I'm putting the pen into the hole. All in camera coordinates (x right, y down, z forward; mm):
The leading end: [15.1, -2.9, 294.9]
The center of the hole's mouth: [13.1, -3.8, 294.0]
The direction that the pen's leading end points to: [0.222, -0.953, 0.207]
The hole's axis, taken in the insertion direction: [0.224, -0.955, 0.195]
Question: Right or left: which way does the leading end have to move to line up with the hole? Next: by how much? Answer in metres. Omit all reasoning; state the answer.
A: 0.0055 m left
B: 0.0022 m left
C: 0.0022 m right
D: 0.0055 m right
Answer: B
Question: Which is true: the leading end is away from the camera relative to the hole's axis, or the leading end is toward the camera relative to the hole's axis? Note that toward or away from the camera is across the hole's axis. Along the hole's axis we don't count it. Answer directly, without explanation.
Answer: Away
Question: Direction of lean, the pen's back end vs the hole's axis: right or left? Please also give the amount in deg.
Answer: 0.1 degrees right
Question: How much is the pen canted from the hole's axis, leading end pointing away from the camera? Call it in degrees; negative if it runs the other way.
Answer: 0.7
